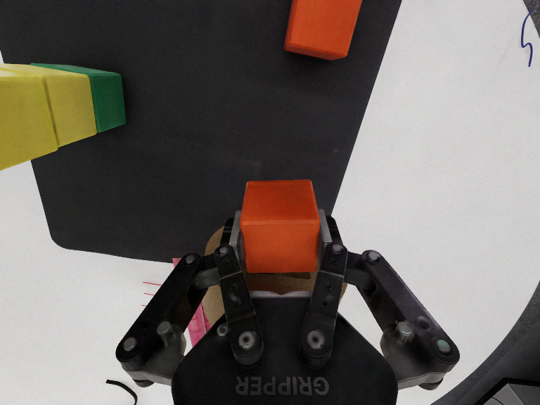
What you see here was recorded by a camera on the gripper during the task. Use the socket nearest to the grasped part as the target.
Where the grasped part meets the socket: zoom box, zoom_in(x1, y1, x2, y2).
zoom_in(190, 200, 370, 380)
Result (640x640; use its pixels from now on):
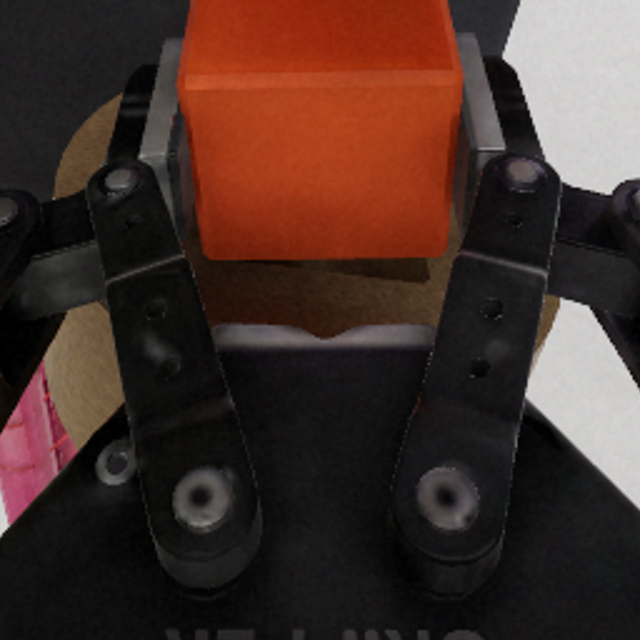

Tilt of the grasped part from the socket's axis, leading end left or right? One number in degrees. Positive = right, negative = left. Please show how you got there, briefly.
Leading end at (322, 173)
30 mm back along its center line: (319, 72)
If it were straight, that would be at (350, 60)
The difference has a component of 26.3 px left
At about 4.81 px/mm, that's 26.3 / 4.81 = 5.5 mm
Its back end leans asin(5.5 / 30) = 11° that way, so its leading end points right
Final answer: 11

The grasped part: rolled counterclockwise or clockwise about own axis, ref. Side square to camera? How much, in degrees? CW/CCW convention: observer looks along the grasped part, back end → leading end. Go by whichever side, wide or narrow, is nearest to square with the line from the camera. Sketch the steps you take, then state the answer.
Across its leading end, its midline runs from (214, 174) to (431, 171)
Square to the camera, that would run from (214, 175) to (431, 171)
So it's rolled about 0°
Final answer: 0°

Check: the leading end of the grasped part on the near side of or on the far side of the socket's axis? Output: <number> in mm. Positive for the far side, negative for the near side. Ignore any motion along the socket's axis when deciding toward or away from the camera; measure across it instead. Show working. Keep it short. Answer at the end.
Leading end at (322, 173), socket at (312, 194)
Gap along the axis ≈ 12.2 mm
Pushed straight in, it lands at (312, 214)
Its miss has a component of 19.9 px to the near side
Scale that way ≈ 2.68 px/mm
Offset = 19.9 / 2.68 = 7.4 mm
Final answer: -7.4

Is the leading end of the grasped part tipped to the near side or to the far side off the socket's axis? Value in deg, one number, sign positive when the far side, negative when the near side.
12

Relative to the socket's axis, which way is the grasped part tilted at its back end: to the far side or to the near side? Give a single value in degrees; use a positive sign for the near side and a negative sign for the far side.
12
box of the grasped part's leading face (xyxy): [204, 97, 445, 264]
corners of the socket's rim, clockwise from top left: (214, 119), (402, 146), (432, 285), (200, 255)
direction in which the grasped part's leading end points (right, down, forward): [0.04, 0.80, 0.60]
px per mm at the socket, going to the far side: 2.6
